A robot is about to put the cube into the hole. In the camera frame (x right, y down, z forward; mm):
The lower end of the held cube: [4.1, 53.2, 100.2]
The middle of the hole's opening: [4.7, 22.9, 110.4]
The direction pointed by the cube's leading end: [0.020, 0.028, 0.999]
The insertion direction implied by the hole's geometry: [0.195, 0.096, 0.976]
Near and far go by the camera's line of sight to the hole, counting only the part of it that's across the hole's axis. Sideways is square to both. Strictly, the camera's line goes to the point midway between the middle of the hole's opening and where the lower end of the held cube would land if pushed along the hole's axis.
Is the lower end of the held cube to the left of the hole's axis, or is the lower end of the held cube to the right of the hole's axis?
Right
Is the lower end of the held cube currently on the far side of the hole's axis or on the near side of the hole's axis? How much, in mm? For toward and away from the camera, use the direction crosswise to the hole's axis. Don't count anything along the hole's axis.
Far side, 26.1 mm
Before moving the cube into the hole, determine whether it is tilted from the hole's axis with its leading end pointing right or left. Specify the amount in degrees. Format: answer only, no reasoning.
Left, 11 degrees
